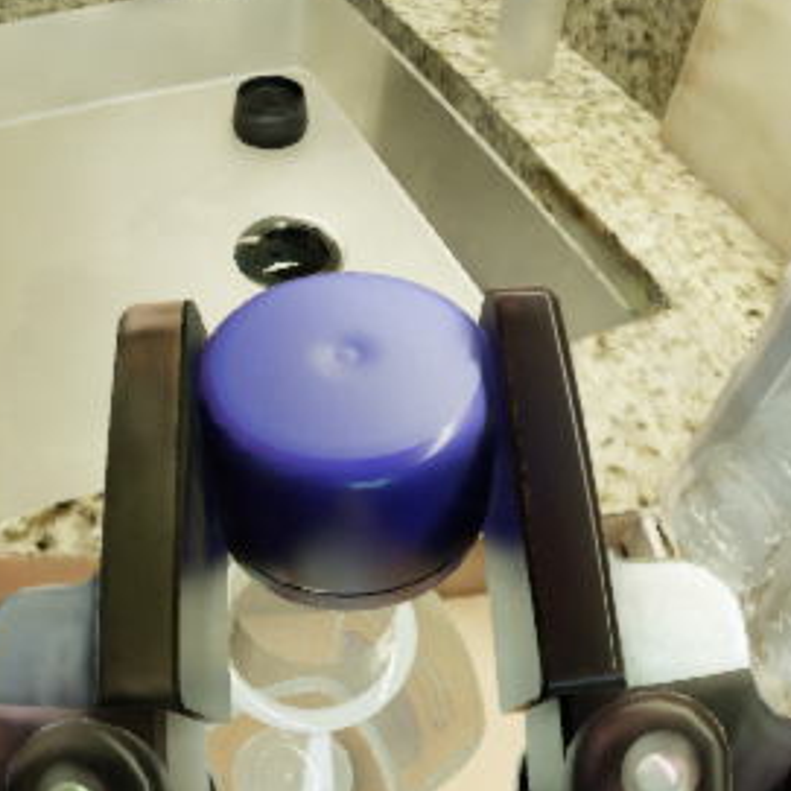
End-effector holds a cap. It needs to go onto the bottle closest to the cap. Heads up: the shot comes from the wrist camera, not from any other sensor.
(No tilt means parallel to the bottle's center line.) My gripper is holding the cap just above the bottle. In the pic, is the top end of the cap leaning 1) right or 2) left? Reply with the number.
2
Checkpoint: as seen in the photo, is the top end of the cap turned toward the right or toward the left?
left
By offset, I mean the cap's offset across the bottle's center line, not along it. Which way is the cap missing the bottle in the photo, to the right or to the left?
It's missing it to the right.
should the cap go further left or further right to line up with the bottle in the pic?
further left
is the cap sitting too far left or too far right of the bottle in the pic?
too far right
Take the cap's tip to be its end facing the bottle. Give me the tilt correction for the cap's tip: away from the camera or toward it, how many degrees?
Away from the camera, 7°
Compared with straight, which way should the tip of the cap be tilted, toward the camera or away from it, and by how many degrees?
Away from the camera, 7°
